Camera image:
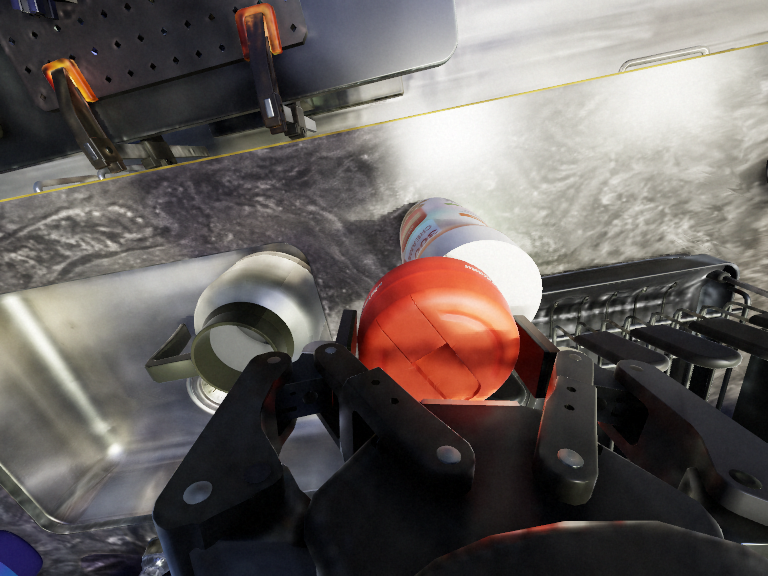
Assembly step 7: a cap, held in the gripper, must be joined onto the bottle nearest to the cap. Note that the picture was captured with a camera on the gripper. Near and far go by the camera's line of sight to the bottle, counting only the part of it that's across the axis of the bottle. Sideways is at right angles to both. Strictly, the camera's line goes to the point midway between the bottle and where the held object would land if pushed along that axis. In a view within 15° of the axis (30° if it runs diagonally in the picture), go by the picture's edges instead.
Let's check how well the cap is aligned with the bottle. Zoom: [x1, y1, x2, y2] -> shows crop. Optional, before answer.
[280, 90, 640, 450]
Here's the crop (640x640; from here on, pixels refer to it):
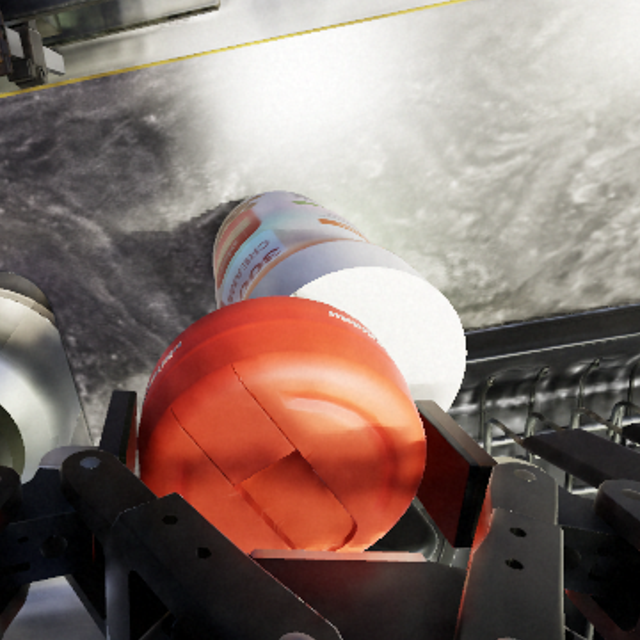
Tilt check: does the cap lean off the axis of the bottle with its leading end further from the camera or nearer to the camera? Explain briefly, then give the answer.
If it were straight, the cap would be seen about 30° from end-on
It's seen about 36° from end-on
Its tail end leans 36 - 30 = 6° further from the camera, so its leading end points nearer to the camera
So: Nearer
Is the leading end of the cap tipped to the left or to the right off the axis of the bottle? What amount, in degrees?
Right, 3°
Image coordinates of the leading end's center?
(267, 412)
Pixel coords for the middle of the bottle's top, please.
(353, 376)
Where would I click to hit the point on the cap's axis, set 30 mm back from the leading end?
(282, 482)
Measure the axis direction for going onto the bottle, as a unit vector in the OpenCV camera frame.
[-0.02, -0.39, 0.92]
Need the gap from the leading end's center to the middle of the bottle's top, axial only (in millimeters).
7.0 mm
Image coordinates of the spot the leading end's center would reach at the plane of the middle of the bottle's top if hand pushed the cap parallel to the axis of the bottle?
(263, 401)
